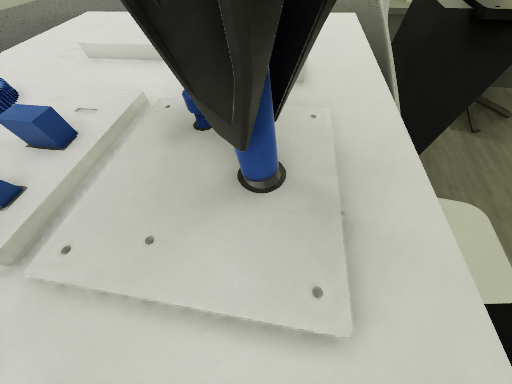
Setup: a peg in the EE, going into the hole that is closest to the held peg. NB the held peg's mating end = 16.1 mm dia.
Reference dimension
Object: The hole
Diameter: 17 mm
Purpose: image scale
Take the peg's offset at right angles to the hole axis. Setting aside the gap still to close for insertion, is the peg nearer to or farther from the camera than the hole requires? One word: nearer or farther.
nearer
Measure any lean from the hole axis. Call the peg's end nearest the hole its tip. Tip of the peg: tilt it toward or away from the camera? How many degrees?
Away, 6°
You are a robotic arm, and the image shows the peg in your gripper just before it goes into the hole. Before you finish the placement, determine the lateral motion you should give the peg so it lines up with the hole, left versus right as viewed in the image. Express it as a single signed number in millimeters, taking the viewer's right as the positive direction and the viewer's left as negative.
+1 mm
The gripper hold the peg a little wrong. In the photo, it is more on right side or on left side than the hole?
Left side
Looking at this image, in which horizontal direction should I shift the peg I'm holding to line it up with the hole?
To the right.
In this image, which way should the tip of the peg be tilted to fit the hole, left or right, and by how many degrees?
Left, 8 degrees
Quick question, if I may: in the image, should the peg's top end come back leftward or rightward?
It should come back 8° rightward.
